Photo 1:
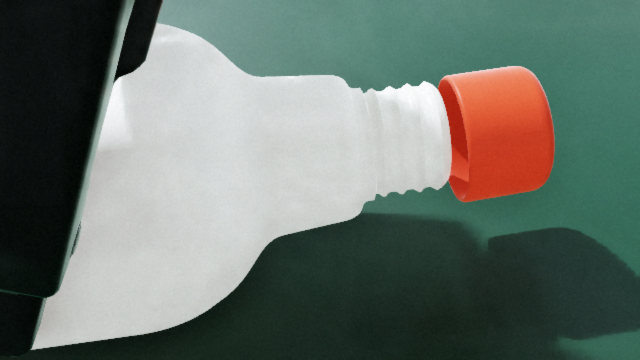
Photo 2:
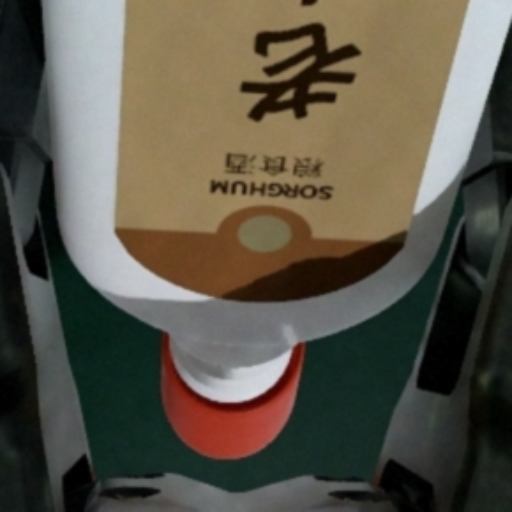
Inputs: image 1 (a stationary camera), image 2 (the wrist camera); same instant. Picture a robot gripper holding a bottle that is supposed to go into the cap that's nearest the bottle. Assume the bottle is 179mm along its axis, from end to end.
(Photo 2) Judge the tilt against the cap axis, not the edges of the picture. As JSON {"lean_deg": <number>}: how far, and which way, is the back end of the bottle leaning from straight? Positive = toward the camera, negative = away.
{"lean_deg": 2}
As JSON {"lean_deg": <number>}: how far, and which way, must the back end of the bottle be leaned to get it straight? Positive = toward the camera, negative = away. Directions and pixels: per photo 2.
{"lean_deg": -2}
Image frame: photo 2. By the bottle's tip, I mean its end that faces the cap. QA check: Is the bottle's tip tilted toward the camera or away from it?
The tip is tilted 2° away from the camera.
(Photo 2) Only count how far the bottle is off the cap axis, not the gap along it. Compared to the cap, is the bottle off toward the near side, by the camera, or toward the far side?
Toward the near side, 2.4 mm.
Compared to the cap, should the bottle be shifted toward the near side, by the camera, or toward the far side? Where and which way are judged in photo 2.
Toward the far side, 2.4 mm.
